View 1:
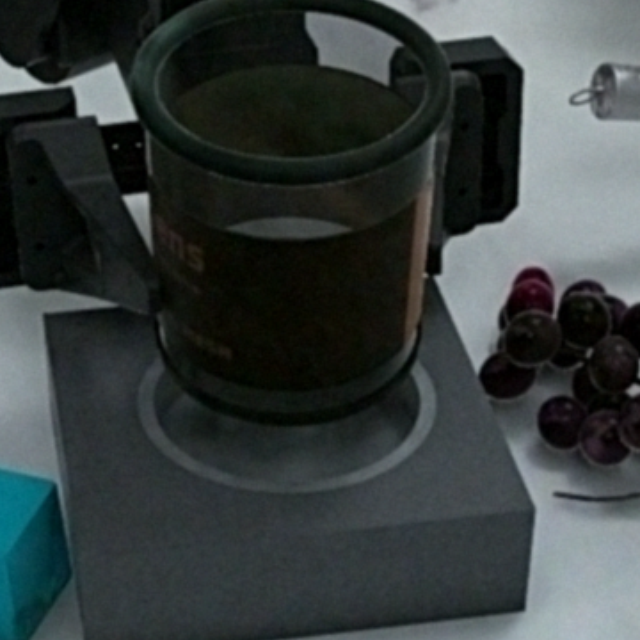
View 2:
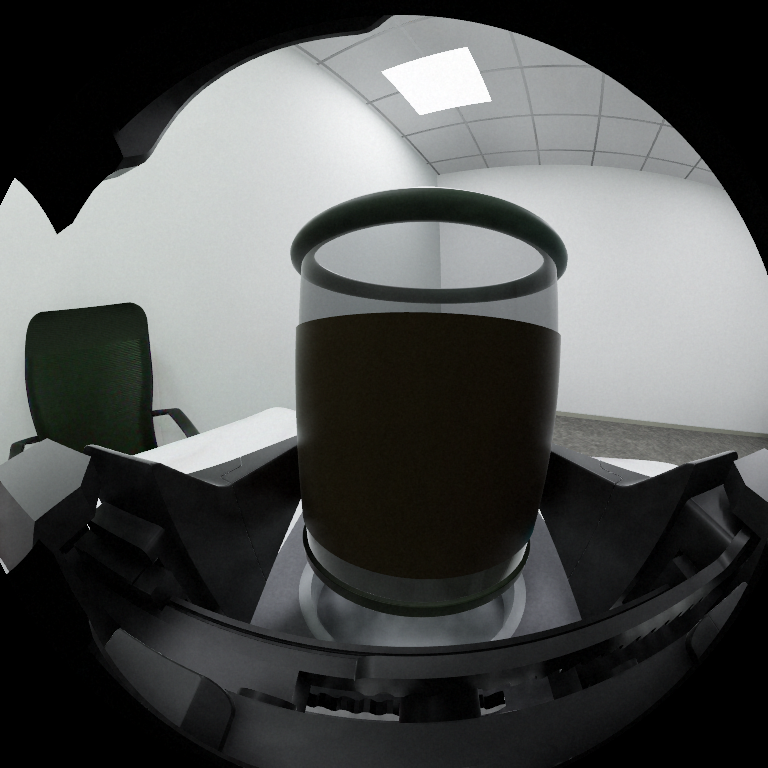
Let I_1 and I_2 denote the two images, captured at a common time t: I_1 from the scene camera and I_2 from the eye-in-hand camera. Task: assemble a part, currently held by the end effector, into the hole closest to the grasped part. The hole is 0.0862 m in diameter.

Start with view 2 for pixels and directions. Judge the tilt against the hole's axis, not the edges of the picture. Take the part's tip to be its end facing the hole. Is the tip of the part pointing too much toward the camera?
Yes
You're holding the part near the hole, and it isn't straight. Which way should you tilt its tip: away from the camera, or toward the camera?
away
